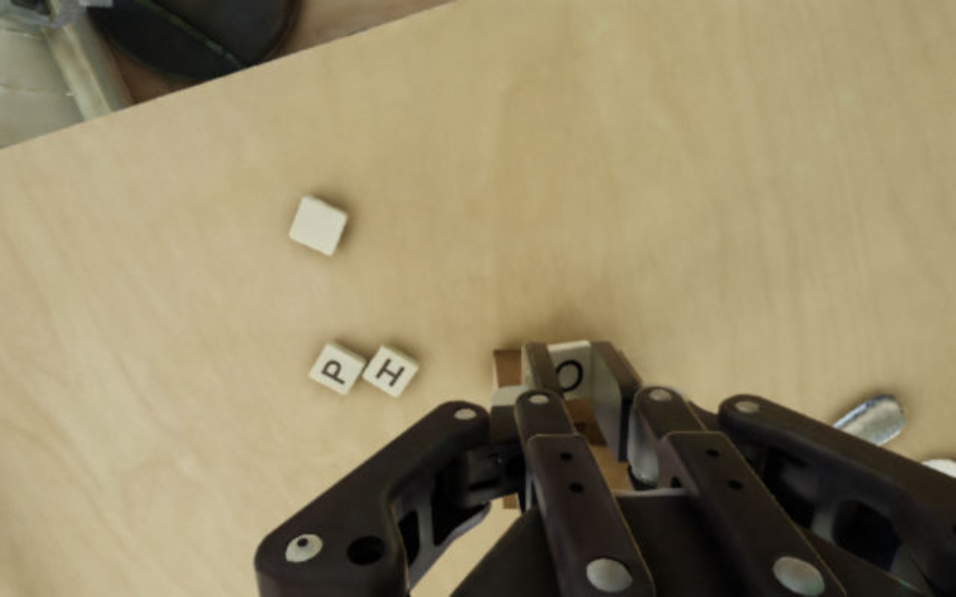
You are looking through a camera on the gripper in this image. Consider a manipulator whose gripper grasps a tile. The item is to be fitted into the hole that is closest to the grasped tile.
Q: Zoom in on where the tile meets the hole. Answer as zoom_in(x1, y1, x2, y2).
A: zoom_in(470, 320, 620, 470)
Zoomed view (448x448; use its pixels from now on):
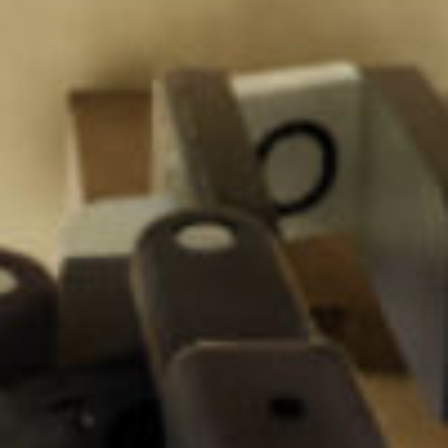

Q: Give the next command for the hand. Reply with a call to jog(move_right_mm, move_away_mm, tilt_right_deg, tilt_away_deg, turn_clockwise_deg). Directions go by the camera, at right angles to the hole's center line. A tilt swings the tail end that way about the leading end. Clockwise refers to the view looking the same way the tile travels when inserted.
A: jog(-1.3, -4.6, 1, 1, 18)

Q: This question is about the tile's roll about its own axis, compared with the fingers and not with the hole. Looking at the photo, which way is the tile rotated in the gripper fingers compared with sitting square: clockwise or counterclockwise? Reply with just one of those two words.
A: counterclockwise

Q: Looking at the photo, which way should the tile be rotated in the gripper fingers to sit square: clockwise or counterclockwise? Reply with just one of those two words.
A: clockwise

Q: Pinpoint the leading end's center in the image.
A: (277, 233)

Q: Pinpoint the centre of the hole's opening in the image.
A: (260, 321)

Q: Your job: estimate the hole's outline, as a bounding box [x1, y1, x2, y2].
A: [162, 305, 361, 338]

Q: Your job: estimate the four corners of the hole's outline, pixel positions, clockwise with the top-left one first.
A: (162, 306), (347, 305), (361, 337), (169, 338)

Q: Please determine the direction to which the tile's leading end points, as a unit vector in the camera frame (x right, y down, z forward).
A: [0.01, 0.95, 0.30]

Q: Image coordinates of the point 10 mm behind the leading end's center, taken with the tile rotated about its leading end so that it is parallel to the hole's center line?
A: (283, 151)

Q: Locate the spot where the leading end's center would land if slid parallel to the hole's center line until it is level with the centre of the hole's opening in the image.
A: (273, 301)
